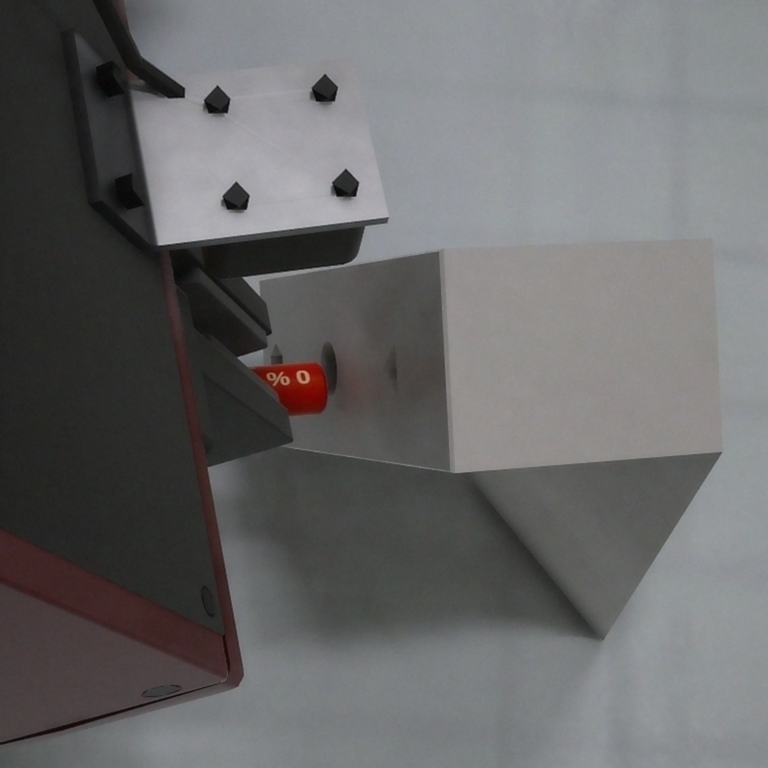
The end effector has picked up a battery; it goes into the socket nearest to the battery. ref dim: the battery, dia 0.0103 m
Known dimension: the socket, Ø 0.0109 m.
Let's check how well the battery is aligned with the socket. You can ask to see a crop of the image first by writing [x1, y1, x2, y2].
[220, 290, 390, 460]
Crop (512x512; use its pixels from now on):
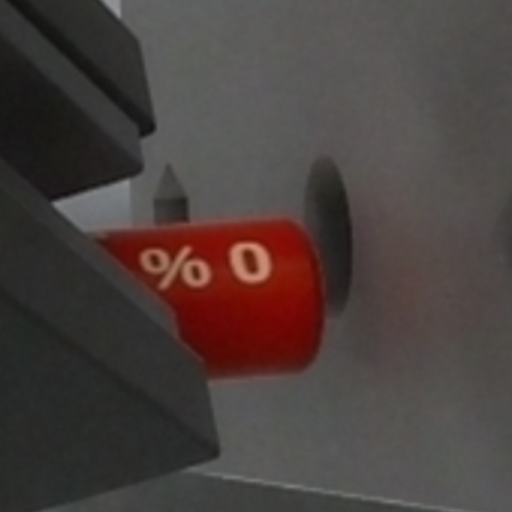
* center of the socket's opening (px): (327, 237)
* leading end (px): (307, 295)
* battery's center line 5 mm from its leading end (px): (233, 300)
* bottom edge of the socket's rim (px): (332, 321)
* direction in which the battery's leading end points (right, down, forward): [0.94, -0.07, 0.34]
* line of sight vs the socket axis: 72.9°
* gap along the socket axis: 2.3 mm
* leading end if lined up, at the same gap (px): (294, 239)
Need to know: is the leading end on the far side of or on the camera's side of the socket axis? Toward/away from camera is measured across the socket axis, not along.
camera's side
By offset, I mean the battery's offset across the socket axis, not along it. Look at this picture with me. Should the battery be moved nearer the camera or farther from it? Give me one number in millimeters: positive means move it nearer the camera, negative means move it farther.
-2.1 mm
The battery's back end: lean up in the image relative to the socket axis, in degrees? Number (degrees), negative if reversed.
-0.7
